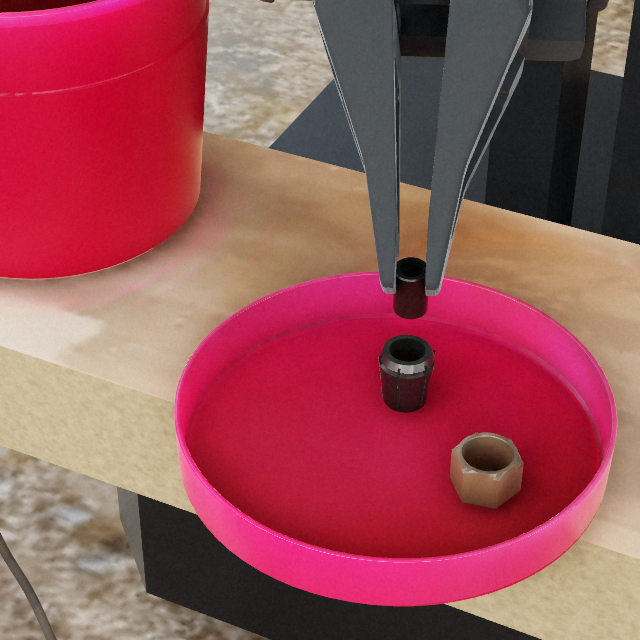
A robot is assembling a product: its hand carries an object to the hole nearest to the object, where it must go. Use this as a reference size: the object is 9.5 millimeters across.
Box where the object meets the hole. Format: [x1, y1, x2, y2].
[340, 220, 480, 360]
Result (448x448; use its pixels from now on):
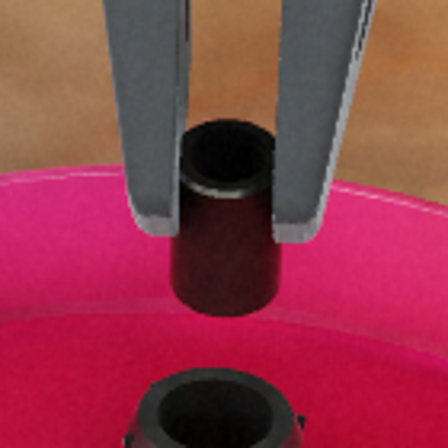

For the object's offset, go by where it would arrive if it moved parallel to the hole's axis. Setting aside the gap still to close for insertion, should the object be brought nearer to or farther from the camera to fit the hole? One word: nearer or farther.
nearer

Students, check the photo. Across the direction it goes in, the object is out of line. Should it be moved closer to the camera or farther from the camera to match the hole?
Closer

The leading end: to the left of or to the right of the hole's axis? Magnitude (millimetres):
Right, 0.2 mm

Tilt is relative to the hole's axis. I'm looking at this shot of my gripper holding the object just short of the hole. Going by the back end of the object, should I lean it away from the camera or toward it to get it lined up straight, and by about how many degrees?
Away from the camera, 8°

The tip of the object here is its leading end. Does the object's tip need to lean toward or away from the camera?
It needs to lean toward the camera.
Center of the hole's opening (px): (215, 415)
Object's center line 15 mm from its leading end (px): (228, 154)
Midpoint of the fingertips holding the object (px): (224, 228)
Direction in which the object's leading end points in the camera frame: [0.03, 0.70, 0.71]
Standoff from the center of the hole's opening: 13.5 mm
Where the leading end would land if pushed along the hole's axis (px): (218, 403)
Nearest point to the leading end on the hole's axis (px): (222, 293)
